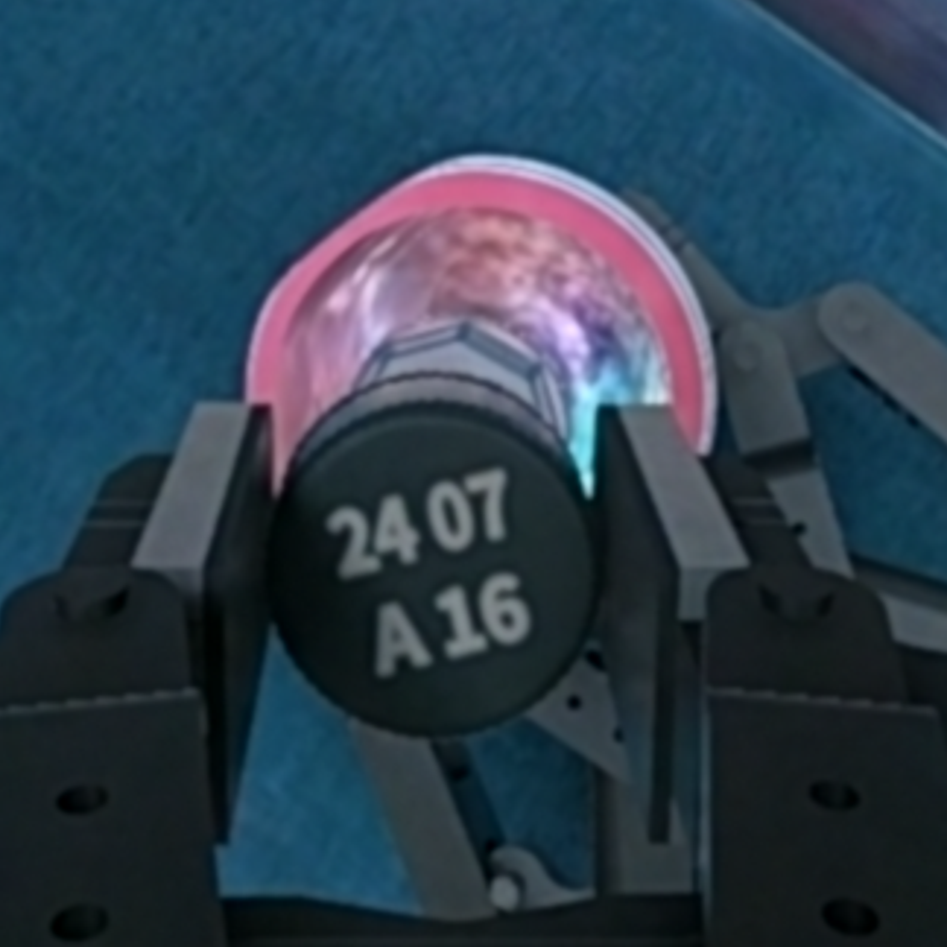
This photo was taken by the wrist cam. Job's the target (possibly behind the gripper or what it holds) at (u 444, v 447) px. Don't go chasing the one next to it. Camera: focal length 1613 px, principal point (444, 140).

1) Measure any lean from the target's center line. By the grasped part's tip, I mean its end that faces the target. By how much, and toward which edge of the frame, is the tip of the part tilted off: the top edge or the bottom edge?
3° toward the top edge
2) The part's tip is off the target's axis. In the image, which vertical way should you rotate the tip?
Down
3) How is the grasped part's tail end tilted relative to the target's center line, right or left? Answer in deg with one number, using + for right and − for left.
+6
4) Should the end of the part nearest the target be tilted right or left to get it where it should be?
right
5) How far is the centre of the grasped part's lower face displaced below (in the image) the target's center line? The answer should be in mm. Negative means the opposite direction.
+5.5
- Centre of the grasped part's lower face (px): (431, 525)
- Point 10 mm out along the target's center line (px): (436, 460)
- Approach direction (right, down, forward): [0.08, 0.06, 1.00]
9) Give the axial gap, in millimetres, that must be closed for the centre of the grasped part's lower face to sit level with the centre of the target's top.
Can't tell exactly when looking along the axis: roughly 0 to 19 mm. A side view would help.
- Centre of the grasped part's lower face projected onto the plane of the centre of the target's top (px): (444, 499)
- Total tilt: 6 degrees
